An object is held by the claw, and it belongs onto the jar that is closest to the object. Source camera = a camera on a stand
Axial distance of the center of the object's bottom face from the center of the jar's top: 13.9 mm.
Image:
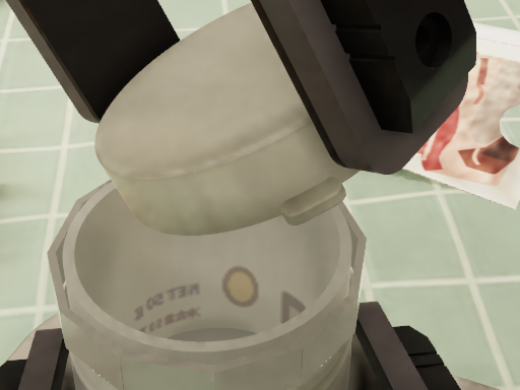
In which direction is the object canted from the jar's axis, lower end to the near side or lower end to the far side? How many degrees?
near side, 8°

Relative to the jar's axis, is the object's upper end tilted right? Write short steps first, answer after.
Lower end at x=276, y=129
10 mm back along its center line: x=249, y=78
If it were straight, that would be at x=277, y=76
The difference has a component of 27.9 px left
At about 6.49 px/mm, that's 27.9 / 6.49 = 4.3 mm
Its upper end leans asin(4.3 / 10) = 25° that way, so its lower end points right
Final answer: no

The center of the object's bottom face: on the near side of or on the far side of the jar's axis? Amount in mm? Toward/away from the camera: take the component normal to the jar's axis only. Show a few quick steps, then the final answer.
Lower end at x=276, y=129, jar at x=208, y=238
Gap along the axis ≈ 13.9 mm
Pushed straight on, it lands at x=274, y=196
Its miss has a component of 41.8 px to the far side
Scale that way ≈ 4.09 px/mm
Offset = 41.8 / 4.09 = 10.2 mm
Final answer: far side, 10.2 mm
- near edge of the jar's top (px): x=204, y=353
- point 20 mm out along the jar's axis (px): x=205, y=137
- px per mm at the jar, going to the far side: 4.3
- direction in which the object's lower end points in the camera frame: [0.43, 0.80, 0.42]
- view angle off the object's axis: 63°
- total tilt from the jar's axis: 26°
